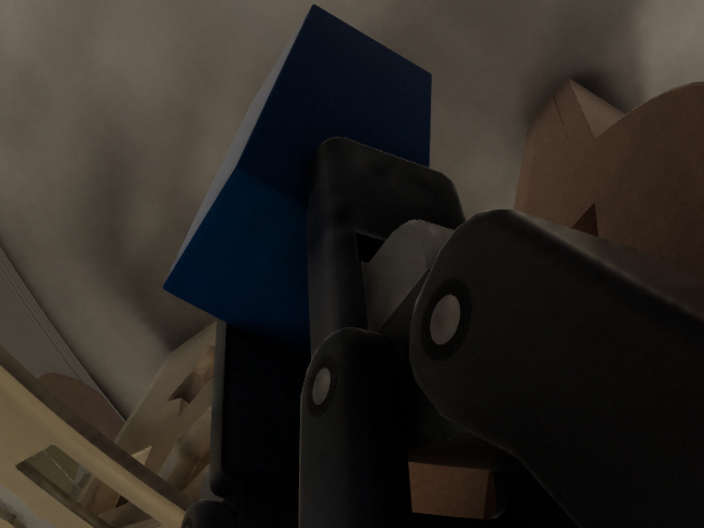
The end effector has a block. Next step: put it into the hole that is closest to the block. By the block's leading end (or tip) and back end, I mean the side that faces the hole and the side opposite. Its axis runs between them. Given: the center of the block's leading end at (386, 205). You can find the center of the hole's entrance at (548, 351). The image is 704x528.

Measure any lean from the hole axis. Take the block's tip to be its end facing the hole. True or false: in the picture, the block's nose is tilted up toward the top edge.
True

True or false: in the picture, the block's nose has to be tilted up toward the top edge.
False

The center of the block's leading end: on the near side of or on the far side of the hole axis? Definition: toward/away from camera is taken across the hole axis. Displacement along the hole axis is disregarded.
far side

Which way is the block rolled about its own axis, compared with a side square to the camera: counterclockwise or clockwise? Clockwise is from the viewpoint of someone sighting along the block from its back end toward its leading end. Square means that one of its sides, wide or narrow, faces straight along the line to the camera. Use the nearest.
clockwise

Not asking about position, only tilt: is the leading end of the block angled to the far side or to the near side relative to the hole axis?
far side

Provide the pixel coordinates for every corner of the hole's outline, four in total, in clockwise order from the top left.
(594, 202), (616, 439), (481, 527), (506, 296)

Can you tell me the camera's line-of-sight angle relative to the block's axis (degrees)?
74 deg

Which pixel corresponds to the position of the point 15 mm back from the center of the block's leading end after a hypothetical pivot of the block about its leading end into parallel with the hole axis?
(316, 162)
